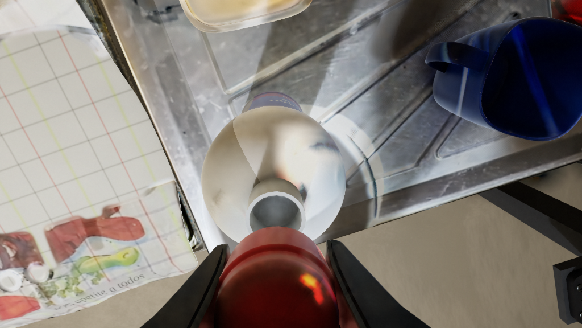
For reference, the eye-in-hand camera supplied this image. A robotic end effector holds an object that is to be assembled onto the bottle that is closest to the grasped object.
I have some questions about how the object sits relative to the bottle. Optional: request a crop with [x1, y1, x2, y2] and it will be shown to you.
[180, 128, 380, 328]
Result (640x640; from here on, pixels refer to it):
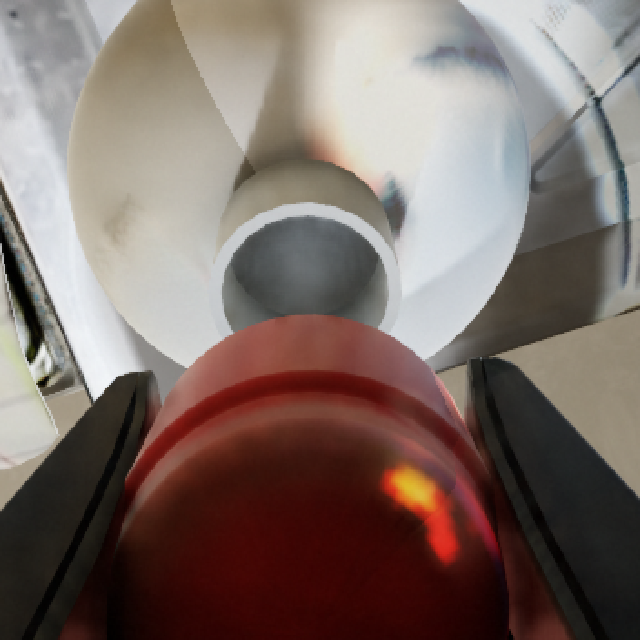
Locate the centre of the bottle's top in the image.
(305, 294)
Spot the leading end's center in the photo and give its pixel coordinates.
(309, 470)
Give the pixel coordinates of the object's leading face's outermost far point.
(313, 629)
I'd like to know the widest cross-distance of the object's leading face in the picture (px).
320 px
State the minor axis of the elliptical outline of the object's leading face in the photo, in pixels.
314 px
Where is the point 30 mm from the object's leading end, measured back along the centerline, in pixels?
(309, 634)
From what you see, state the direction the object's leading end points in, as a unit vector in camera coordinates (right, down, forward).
[-0.04, -0.01, 1.00]
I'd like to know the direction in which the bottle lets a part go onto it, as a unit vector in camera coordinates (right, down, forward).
[-0.05, -0.27, 0.96]
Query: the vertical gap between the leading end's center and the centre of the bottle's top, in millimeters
32.7 mm
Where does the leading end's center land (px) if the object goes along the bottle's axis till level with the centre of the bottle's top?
(305, 308)
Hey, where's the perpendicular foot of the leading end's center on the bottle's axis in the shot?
(309, 452)
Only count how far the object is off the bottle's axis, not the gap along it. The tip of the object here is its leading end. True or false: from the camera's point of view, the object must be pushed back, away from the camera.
False
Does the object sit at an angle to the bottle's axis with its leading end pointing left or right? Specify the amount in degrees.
0 degrees
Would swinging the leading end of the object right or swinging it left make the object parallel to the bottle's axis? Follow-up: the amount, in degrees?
0 degrees
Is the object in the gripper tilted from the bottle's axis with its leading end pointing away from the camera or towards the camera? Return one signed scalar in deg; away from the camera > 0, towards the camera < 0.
15
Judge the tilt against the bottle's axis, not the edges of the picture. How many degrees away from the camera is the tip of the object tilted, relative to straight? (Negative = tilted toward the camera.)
15°
